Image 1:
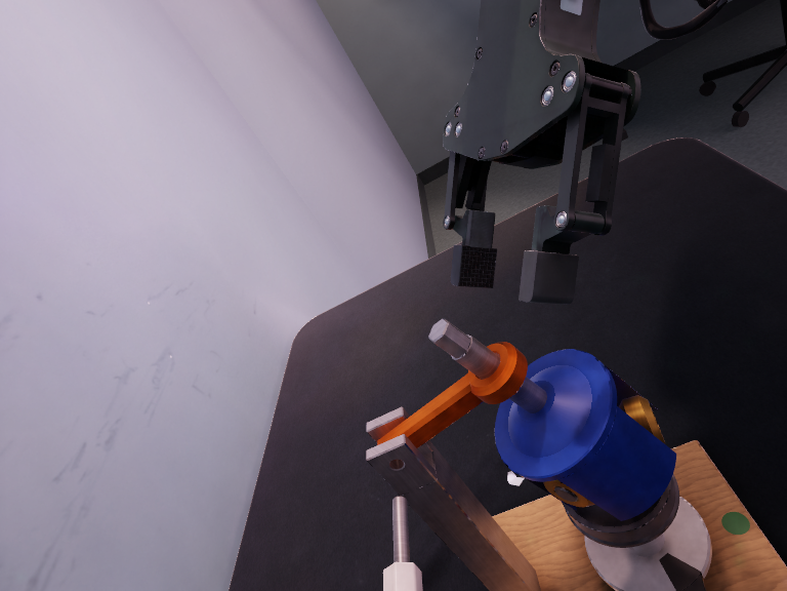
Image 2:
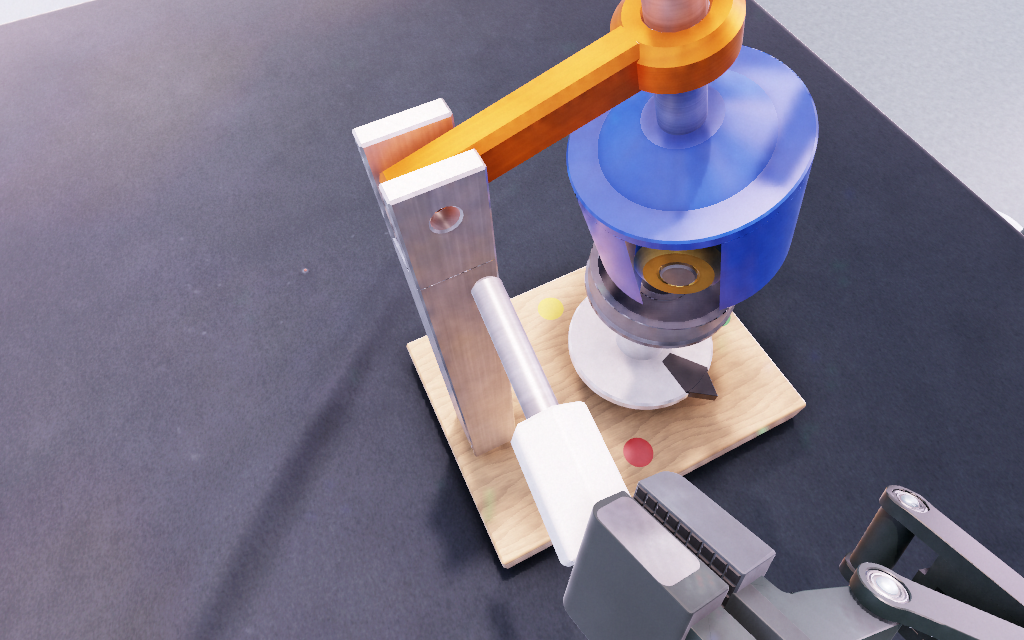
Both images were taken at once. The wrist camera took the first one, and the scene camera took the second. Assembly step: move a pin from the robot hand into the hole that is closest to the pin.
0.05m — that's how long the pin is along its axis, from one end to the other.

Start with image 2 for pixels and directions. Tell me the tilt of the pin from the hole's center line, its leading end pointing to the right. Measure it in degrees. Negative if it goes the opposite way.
4

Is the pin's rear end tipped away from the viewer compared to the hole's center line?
yes

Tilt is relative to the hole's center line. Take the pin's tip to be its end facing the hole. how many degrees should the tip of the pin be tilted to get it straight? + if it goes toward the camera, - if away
-4°

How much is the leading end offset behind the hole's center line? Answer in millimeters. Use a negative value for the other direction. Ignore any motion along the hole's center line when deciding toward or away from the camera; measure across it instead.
0
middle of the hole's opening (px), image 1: (396, 464)
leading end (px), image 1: (399, 498)
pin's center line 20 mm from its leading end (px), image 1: (401, 547)
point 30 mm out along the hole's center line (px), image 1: (399, 527)
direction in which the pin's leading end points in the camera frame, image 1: [-0.03, -0.61, 0.79]
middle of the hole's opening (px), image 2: (445, 219)
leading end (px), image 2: (484, 282)
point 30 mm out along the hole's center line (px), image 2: (509, 337)
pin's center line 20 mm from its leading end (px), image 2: (526, 376)
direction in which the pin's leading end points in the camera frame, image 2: [-0.38, -0.83, 0.40]
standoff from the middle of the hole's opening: 18 mm
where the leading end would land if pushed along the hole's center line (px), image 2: (449, 217)
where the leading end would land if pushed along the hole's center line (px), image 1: (397, 463)
